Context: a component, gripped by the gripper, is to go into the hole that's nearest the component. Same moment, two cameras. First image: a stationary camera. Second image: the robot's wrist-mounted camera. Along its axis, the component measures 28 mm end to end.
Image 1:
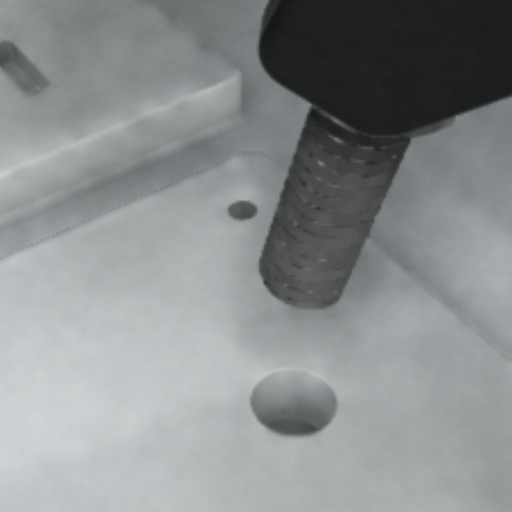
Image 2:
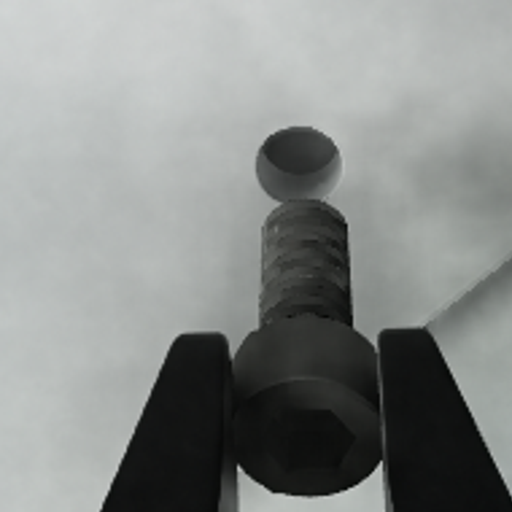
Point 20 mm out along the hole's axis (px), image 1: (304, 261)
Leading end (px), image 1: (300, 277)
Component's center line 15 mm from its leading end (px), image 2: (306, 332)
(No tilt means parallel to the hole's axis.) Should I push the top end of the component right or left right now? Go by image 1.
Left
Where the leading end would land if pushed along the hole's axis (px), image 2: (305, 164)
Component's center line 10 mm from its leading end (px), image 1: (332, 193)
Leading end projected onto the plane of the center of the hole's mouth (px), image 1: (291, 395)
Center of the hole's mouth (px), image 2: (299, 166)
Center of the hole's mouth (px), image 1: (293, 400)
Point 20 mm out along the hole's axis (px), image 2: (297, 244)
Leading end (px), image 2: (304, 230)
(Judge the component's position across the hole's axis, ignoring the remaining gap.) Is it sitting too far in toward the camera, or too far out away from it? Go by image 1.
Too far out away from it
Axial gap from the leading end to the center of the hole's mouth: 17.4 mm
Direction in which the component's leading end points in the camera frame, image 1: [-0.12, 0.60, 0.79]
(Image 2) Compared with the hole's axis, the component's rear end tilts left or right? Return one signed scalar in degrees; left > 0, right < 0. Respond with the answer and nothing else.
-1
